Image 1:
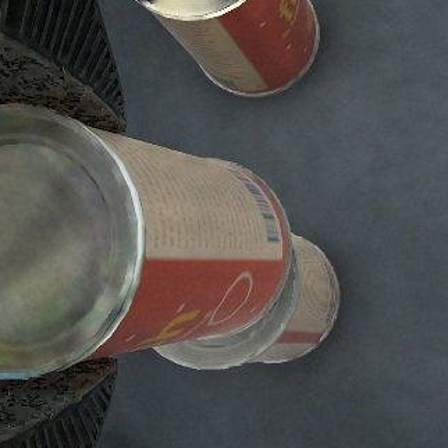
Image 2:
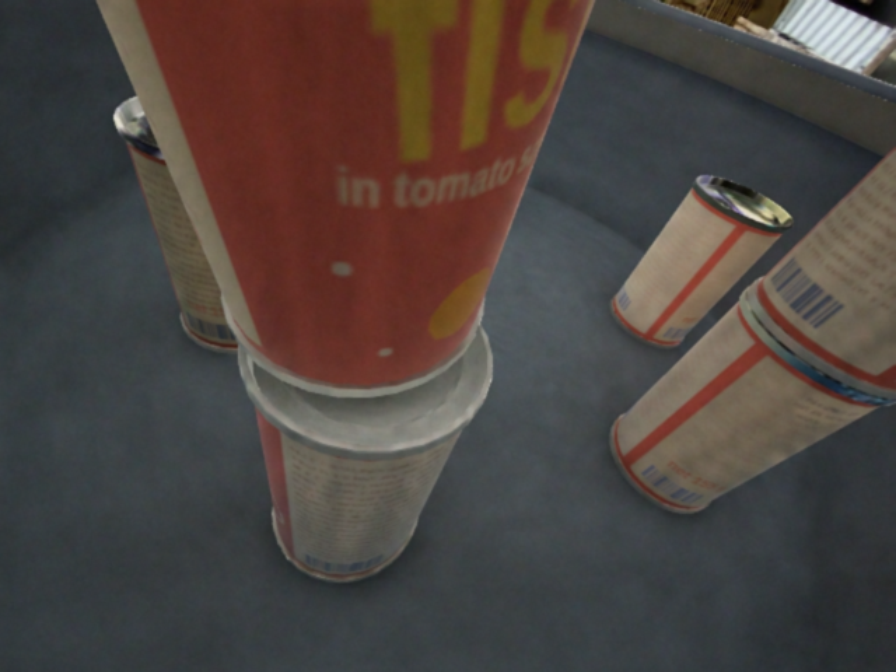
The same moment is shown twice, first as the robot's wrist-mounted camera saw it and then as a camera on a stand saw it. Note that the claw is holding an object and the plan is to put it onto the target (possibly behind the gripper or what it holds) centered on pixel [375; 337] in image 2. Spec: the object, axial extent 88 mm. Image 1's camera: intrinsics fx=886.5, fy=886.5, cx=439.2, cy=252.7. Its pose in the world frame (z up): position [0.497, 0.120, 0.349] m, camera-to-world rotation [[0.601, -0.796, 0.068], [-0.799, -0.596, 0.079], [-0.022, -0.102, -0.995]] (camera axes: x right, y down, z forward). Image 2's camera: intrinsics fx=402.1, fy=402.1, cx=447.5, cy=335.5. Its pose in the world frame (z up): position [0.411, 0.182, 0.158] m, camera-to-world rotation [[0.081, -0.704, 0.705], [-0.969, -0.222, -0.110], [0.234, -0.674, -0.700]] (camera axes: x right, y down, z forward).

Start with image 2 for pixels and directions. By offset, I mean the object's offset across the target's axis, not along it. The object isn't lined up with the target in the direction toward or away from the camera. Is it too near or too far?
Too far
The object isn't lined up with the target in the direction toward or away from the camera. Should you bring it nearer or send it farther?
Nearer
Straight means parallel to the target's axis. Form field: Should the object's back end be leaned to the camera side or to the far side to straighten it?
The back end should be leaned 8° to the far side.
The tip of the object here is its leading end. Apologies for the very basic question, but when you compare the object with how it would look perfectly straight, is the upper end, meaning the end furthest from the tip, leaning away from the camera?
No
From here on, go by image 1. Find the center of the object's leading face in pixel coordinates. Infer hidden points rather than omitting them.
(206, 248)
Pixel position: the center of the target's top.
(211, 280)
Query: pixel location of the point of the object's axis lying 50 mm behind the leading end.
(114, 245)
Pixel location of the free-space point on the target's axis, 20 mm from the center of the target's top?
(190, 275)
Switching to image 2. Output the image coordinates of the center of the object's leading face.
(361, 286)
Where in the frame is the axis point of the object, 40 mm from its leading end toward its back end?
(360, 74)
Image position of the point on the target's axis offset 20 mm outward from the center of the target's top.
(388, 259)
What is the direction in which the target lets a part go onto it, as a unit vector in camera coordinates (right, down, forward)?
[-0.23, 0.67, 0.70]
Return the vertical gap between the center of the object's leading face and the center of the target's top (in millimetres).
6.6 mm
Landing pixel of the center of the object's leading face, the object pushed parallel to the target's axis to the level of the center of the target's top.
(359, 309)
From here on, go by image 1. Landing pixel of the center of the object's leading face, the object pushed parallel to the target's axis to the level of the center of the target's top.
(212, 251)
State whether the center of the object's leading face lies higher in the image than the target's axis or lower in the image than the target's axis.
higher
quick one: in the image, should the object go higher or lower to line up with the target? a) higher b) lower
b
